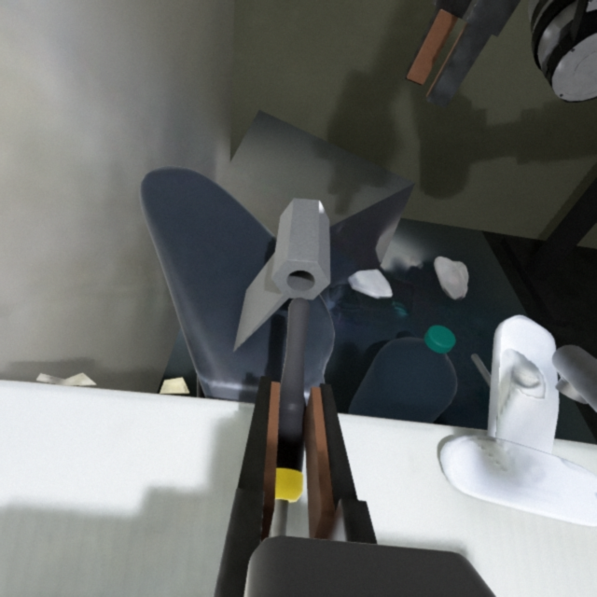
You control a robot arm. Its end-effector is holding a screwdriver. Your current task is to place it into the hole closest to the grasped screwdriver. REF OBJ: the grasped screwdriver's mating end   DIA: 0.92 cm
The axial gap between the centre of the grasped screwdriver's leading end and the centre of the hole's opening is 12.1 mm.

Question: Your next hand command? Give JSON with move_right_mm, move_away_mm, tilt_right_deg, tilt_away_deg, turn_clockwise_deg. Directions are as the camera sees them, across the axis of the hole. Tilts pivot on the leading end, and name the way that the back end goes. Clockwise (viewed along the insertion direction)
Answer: {"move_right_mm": -0.2, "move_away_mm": -0.1, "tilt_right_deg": 1, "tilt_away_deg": -8, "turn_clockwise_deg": 0}
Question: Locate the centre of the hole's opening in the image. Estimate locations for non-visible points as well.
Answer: (300, 281)
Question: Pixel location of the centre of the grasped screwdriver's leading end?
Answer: (300, 300)
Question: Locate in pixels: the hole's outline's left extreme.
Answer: (286, 280)
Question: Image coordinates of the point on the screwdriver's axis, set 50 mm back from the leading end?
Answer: (289, 413)
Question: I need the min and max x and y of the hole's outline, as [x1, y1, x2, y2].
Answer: [286, 270, 315, 291]
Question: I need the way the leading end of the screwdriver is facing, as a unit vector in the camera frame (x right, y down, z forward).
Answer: [0.08, -0.80, 0.60]
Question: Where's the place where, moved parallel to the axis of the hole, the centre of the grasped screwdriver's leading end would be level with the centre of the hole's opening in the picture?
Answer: (301, 281)
